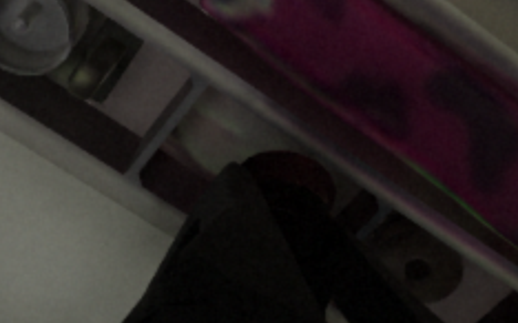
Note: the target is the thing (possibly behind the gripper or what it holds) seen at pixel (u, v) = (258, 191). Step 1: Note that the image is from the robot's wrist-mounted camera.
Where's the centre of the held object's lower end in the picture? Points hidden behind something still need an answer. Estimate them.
(284, 188)

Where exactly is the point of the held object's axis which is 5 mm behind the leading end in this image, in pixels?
(281, 206)

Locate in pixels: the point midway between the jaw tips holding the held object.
(266, 213)

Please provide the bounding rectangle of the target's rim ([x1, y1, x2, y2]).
[131, 83, 386, 288]

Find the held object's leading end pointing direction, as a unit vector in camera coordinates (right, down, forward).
[0.09, -0.61, 0.79]

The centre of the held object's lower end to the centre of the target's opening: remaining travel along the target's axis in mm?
5.3 mm

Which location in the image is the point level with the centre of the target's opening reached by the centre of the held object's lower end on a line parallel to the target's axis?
(287, 173)

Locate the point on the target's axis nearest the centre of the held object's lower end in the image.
(255, 206)

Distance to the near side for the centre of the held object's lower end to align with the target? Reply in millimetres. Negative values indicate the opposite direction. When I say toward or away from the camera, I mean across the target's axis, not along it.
-5.9

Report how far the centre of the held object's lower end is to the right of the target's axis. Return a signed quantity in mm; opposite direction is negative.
4.9

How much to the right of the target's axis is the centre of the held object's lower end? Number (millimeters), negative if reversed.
4.9

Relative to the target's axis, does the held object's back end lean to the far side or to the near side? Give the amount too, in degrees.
11 deg to the far side

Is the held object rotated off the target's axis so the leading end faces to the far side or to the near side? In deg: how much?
11 deg to the near side

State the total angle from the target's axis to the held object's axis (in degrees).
11
